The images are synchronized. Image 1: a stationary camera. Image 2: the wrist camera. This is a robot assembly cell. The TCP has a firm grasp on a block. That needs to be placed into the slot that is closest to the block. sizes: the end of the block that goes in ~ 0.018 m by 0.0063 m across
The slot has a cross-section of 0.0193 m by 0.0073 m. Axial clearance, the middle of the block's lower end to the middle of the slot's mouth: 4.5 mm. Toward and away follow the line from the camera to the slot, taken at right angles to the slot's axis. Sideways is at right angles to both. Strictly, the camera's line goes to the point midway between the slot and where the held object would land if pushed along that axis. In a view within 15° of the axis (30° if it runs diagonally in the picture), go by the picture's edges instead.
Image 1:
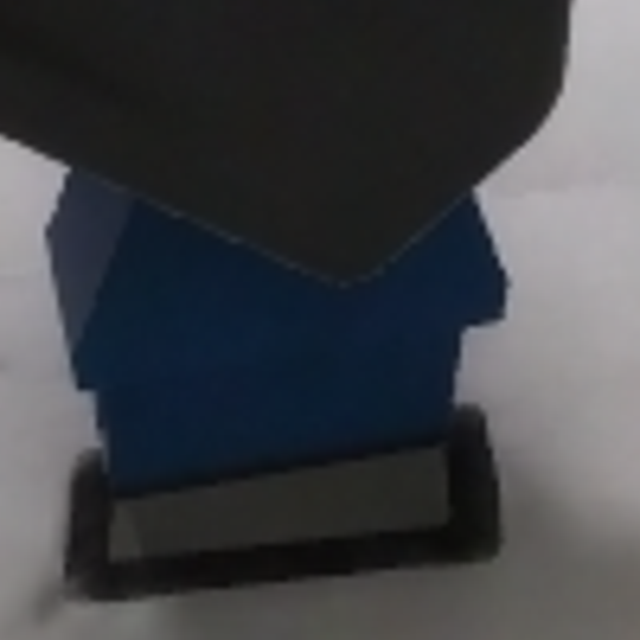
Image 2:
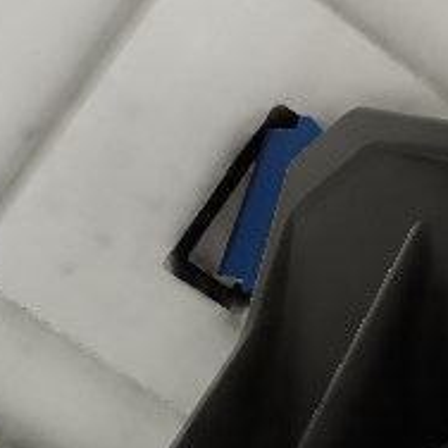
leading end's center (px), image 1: (267,430)
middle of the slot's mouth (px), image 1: (273,496)
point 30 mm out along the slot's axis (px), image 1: (154,3)
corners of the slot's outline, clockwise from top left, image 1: (112,470), (441,430), (450,525), (102,562)
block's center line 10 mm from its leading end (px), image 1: (269,292)
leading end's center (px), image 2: (265,209)
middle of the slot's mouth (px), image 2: (255,208)
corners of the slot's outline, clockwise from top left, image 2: (277,126), (324,159), (233,291), (185,258)
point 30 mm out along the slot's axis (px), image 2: (338,258)
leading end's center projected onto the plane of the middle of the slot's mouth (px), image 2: (254,202)
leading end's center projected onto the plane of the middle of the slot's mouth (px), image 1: (280,488)
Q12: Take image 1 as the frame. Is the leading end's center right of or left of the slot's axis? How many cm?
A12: right, 0.05 cm
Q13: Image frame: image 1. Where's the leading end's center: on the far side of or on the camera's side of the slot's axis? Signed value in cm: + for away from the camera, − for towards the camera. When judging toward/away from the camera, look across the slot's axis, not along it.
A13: +0.05
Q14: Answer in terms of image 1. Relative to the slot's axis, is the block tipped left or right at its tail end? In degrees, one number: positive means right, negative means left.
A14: +9
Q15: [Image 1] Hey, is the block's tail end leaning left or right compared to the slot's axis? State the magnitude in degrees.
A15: right, 9 deg
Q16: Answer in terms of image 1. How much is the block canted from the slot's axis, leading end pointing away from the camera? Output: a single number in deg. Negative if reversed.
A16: +6
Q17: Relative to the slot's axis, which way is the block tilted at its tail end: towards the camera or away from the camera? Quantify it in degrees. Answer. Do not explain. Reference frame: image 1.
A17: towards, 6 deg
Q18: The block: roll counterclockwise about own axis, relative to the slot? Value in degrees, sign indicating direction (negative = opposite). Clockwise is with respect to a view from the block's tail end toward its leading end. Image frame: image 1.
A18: +13
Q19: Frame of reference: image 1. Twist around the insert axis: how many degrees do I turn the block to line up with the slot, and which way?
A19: 13°, clockwise
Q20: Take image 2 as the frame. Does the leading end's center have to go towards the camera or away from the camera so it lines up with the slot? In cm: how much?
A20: away, 0.05 cm
